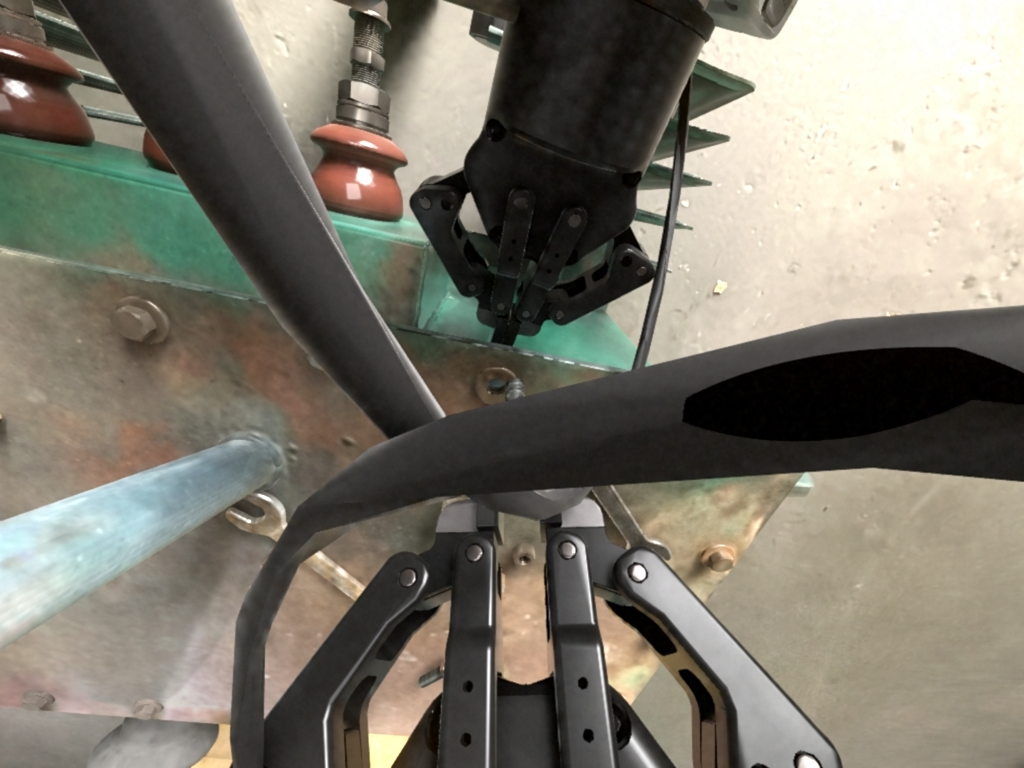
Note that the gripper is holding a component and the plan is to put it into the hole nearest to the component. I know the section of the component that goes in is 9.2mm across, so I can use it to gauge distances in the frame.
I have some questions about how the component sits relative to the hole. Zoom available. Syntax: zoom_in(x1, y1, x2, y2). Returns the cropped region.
zoom_in(480, 300, 590, 410)
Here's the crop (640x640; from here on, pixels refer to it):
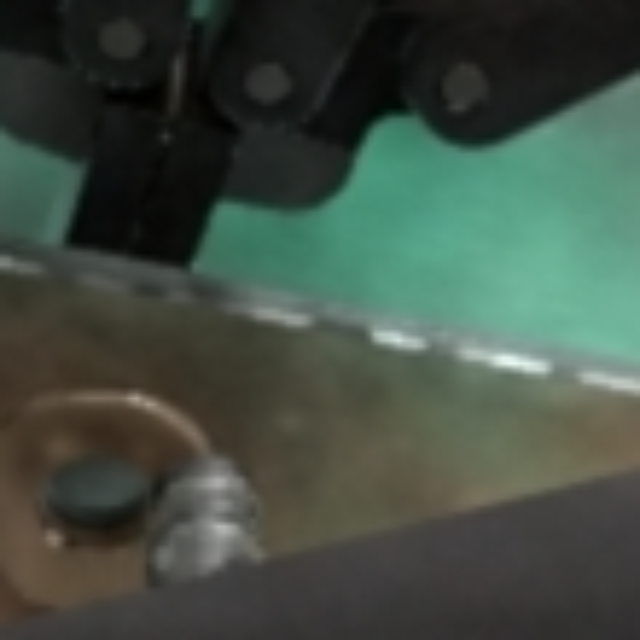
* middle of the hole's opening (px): [97, 508]
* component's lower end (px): [201, 499]
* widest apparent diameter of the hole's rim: 120 px
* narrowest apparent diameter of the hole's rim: 105 px
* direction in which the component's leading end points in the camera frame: [-0.02, -0.52, 0.86]
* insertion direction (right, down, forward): [-0.02, -0.48, 0.88]
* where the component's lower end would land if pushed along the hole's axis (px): [193, 355]
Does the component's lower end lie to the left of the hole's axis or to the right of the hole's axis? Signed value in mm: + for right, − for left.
9
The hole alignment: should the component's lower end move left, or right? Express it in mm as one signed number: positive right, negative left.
-9
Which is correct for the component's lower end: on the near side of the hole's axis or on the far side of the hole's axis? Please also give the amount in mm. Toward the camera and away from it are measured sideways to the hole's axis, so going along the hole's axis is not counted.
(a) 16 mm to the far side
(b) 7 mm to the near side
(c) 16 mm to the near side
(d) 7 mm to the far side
c
